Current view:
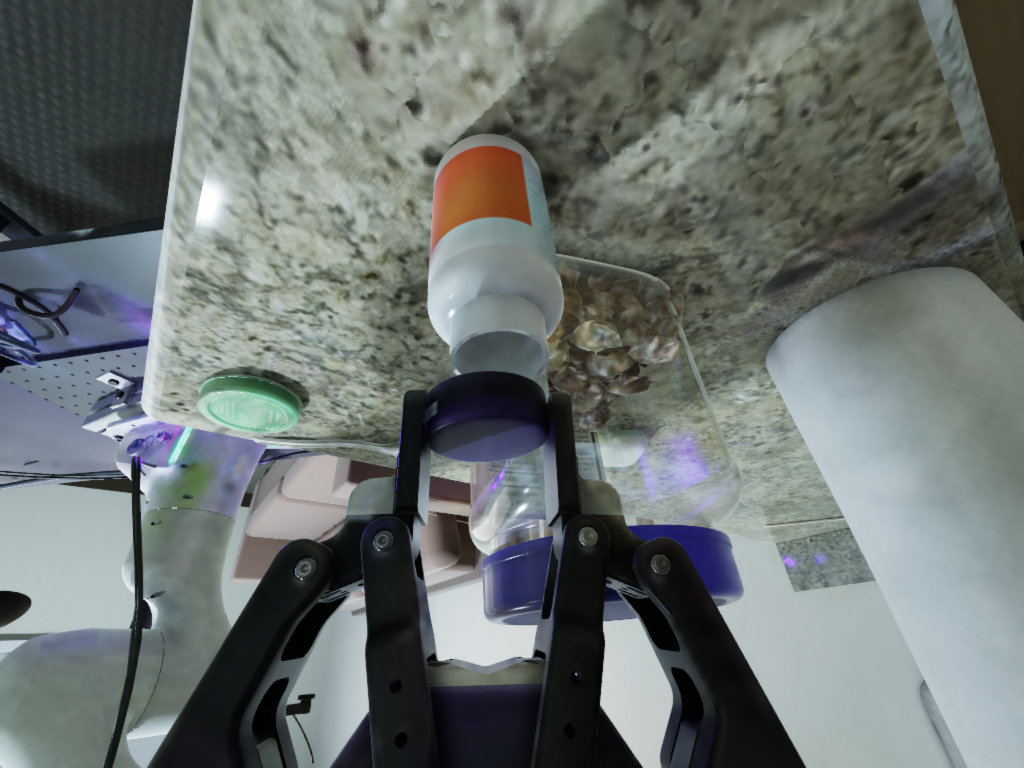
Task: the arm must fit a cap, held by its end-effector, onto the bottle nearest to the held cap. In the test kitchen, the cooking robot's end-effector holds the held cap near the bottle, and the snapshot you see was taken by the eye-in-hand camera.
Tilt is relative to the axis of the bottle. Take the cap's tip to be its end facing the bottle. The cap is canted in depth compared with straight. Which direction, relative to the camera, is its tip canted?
Toward the camera
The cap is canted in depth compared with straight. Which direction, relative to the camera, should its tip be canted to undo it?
Away from the camera
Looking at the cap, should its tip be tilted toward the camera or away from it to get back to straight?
away
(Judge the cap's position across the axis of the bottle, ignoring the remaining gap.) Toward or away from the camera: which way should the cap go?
Toward the camera
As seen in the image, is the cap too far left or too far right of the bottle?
Too far left
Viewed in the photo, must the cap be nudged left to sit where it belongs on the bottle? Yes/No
No
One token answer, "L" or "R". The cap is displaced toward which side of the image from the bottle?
L
